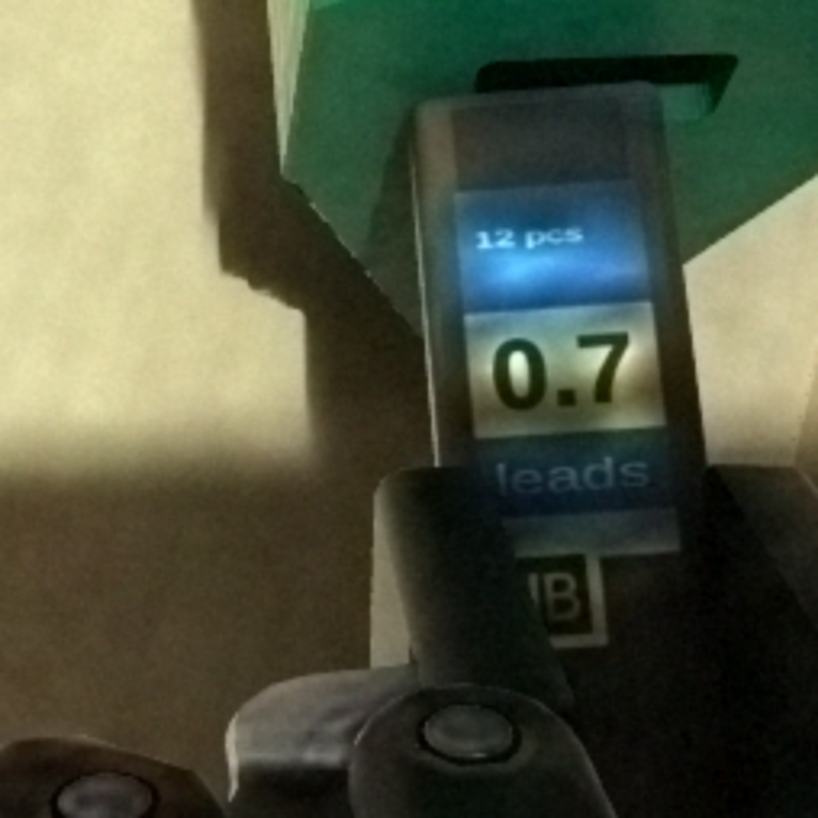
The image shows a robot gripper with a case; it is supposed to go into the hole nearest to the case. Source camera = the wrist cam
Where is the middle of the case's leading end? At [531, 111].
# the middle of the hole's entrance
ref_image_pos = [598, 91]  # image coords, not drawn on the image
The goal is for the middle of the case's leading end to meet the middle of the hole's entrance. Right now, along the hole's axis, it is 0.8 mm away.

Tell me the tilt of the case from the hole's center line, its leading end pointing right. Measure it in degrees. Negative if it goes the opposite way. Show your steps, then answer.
Leading end at [531, 111]
50 mm back along its center line: [598, 753]
If it were straight, that would be at [610, 750]
The difference has a component of 12.4 px left
At about 14.62 px/mm, that's 12.4 / 14.62 = 0.8 mm
Its tail end leans asin(0.8 / 50) = 1° that way, so its leading end points right
Final answer: 1
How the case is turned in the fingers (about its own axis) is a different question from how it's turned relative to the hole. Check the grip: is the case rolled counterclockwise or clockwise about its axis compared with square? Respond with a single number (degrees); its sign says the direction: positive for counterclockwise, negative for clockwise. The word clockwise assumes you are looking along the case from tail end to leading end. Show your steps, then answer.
Across its leading end, its midline runs from [408, 120] to [656, 101]
Square in the fingers, that would run from [408, 115] to [654, 107]
So it's rolled about 6° counterclockwise
Final answer: 6
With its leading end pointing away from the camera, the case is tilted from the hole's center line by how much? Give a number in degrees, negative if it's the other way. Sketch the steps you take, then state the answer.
Leading end at [531, 111]
50 mm back along its center line: [598, 753]
If it were straight, that would be at [610, 750]
The difference has a component of 1.3 px farther from the camera
At about 3.26 px/mm, that's 1.3 / 3.26 = 0.4 mm
Its tail end leans asin(0.4 / 50) = 0° that way
Final answer: 0
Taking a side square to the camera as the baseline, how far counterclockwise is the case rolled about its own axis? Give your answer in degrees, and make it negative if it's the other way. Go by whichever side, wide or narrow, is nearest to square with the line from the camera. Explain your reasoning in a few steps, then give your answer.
Across its leading end, its midline runs from [408, 120] to [656, 101]
Square to the camera, that would run from [408, 126] to [656, 96]
So it's rolled about 6° clockwise
Final answer: -6
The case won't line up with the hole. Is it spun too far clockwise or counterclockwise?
It's spun 7° too far counterclockwise.
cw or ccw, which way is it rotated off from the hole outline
ccw
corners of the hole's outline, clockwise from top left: [480, 61], [743, 52], [710, 119], [460, 127]
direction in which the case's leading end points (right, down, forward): [-0.04, -0.94, 0.34]
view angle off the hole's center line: 62 degrees
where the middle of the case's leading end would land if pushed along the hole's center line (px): [530, 102]
